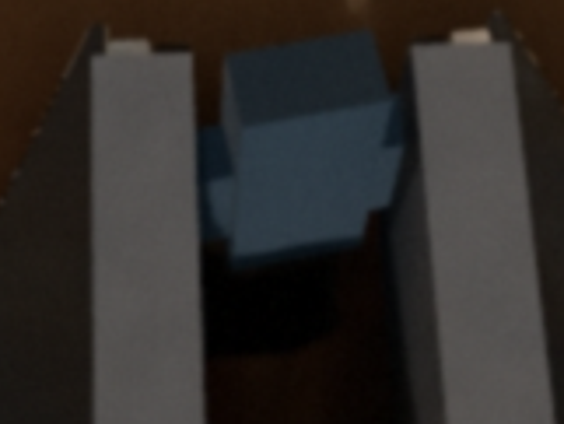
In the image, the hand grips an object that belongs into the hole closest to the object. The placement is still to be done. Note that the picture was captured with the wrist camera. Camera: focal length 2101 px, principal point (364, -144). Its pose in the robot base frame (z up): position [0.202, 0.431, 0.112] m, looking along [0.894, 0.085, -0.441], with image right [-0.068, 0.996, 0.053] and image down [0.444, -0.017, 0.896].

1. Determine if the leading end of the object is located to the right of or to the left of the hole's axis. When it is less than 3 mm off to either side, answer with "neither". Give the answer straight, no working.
right
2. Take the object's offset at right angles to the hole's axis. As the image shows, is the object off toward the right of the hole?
Yes
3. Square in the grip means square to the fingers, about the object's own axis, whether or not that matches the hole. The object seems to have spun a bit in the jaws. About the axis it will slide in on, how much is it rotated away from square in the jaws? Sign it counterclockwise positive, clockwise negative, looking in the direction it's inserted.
9°
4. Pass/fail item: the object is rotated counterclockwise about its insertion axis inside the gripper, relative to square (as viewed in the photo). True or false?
True
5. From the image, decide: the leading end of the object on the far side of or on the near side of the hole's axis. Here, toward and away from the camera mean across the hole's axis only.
far side
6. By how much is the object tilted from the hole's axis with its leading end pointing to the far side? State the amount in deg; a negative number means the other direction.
-5
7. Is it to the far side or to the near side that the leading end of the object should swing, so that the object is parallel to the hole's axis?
far side
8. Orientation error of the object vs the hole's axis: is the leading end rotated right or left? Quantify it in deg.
0°
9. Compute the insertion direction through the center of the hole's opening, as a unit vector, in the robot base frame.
[1.00, 0.00, 0.00]
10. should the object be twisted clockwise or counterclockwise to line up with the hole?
clockwise
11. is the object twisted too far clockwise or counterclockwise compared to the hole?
counterclockwise
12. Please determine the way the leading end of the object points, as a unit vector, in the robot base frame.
[1.00, -0.01, 0.10]
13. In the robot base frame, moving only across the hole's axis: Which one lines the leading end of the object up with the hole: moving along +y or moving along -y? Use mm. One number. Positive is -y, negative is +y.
+6
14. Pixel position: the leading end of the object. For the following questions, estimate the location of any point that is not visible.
(288, 223)
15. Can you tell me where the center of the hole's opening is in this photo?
(204, 291)
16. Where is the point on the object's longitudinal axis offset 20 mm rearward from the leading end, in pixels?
(303, 99)
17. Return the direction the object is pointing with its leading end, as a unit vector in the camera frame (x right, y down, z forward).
[-0.07, 0.53, 0.85]
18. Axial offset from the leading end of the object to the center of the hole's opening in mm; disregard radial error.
Hard to tell from nearly end-on: about 0 to 12 mm. A look from the side would settle it.
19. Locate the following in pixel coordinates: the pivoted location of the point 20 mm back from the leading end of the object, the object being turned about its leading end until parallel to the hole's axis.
(300, 128)
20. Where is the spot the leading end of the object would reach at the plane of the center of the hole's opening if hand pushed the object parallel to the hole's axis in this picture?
(284, 257)
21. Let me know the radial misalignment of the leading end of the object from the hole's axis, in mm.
6 mm
